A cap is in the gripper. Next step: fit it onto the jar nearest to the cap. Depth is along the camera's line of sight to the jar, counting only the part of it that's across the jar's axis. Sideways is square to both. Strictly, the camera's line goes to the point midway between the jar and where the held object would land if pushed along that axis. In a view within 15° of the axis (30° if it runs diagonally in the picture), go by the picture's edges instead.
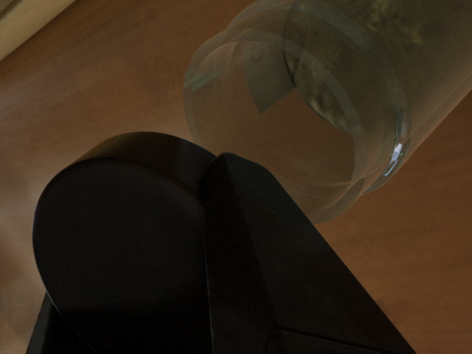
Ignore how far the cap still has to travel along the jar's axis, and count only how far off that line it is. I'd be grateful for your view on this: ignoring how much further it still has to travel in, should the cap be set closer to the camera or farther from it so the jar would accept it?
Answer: closer
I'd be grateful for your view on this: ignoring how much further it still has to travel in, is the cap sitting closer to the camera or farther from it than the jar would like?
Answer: farther
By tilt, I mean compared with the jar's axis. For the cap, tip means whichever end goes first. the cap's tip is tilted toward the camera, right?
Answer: no
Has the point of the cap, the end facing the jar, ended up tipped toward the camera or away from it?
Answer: Away from it
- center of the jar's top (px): (266, 131)
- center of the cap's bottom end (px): (167, 243)
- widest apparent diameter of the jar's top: 220 px
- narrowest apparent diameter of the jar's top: 154 px
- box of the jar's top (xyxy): [183, 28, 366, 225]
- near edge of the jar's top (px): (333, 74)
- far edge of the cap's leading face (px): (105, 295)
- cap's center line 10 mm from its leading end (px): (140, 272)
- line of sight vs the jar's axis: 45°
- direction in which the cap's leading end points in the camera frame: [0.46, -0.35, 0.82]
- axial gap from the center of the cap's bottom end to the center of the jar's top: 16.8 mm
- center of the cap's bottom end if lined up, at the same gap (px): (206, 178)
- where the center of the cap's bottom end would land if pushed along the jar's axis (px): (223, 196)
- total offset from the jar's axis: 21.4 mm
